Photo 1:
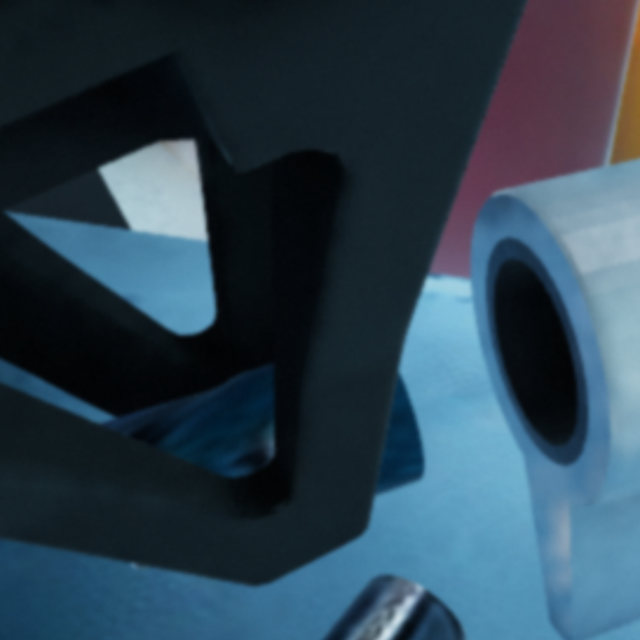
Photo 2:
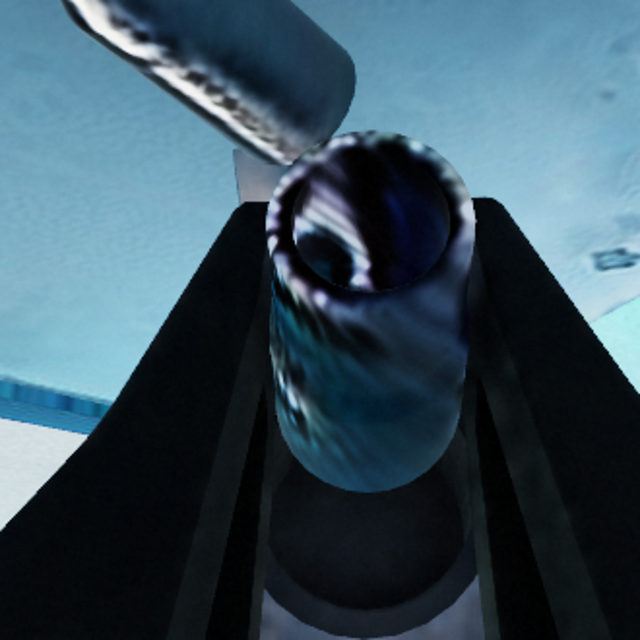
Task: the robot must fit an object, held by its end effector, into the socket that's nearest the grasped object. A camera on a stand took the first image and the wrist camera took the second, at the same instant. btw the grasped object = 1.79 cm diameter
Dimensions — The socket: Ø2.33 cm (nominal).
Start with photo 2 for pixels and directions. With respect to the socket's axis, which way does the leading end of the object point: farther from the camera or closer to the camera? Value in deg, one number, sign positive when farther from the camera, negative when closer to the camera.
-2
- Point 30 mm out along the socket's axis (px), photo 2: [372, 365]
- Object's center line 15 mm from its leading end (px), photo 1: [271, 448]
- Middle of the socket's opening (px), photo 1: [532, 353]
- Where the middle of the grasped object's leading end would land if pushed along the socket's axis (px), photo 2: [365, 462]
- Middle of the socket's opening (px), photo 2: [366, 484]
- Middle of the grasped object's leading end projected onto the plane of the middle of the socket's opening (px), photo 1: [532, 368]
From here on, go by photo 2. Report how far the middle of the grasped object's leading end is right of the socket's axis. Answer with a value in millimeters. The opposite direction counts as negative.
-0.2
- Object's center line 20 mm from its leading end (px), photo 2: [370, 294]
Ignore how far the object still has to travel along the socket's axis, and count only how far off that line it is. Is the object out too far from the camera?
Yes
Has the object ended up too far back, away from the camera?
Yes
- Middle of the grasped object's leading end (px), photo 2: [368, 395]
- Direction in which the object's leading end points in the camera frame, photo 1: [0.90, -0.31, 0.30]
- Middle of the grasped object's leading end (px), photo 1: [396, 407]
